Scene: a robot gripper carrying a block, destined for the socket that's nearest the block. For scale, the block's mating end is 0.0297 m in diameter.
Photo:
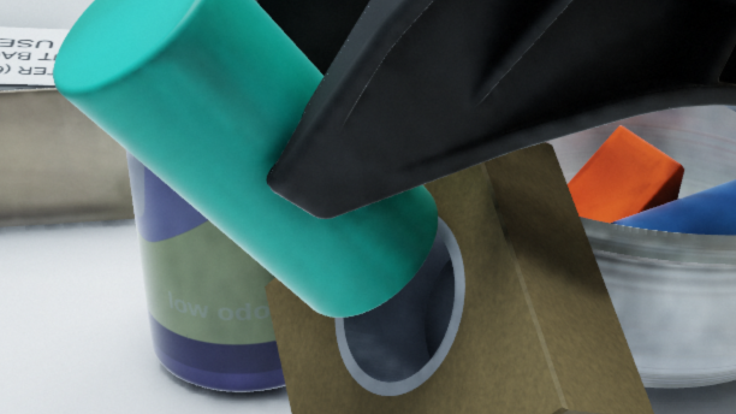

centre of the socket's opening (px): [396, 299]
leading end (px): [371, 249]
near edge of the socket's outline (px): [452, 313]
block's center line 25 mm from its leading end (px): [283, 164]
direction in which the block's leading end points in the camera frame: [0.45, 0.56, 0.69]
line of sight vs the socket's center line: 49 deg
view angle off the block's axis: 53 deg
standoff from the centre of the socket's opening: 7.5 mm
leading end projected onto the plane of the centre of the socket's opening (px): [402, 256]
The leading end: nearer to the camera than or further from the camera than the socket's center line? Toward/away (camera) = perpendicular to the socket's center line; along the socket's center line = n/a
further
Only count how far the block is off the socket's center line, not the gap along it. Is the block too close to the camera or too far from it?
Too far
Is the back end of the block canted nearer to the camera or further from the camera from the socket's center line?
nearer
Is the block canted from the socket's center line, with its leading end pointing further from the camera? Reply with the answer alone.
yes
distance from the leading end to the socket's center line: 8.1 mm
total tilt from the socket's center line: 24 deg
